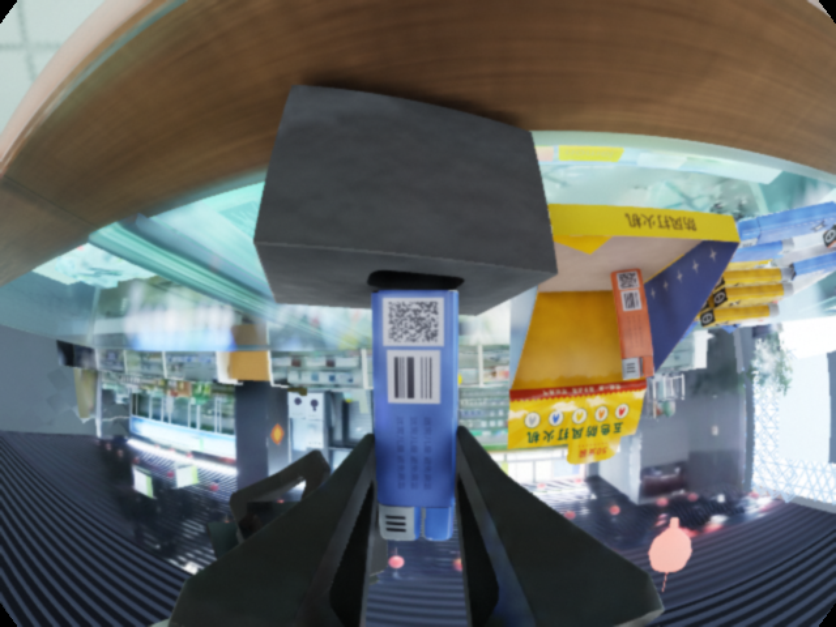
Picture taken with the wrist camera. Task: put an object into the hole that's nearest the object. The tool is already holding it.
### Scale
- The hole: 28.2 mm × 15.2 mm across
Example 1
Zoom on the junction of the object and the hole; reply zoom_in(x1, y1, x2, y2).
zoom_in(190, 60, 700, 570)
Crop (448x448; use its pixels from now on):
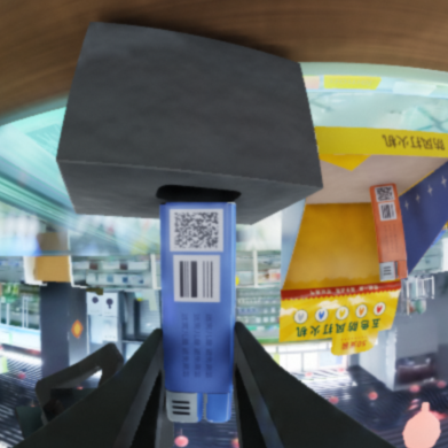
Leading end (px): (198, 203)
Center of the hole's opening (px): (198, 195)
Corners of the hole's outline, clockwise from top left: (160, 183), (245, 191), (228, 204), (153, 198)
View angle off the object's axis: 88°
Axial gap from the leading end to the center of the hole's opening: 2.8 mm
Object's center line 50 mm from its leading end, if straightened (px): (199, 356)
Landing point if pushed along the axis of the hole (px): (198, 195)

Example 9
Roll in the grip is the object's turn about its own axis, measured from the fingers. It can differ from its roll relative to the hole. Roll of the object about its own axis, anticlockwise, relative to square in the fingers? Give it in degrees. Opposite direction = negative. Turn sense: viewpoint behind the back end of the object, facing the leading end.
5

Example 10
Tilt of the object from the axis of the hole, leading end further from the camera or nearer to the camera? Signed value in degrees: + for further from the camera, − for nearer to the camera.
-15

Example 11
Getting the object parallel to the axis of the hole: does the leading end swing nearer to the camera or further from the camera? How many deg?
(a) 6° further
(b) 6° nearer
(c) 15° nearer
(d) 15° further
d

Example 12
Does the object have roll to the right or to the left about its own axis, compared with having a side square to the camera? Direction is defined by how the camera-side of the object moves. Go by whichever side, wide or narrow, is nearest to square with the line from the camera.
Left

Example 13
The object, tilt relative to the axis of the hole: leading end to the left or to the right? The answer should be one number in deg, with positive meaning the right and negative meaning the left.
0

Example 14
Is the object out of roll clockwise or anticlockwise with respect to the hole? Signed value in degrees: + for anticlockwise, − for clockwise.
22

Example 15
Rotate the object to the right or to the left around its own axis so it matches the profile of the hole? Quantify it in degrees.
Right, 22°
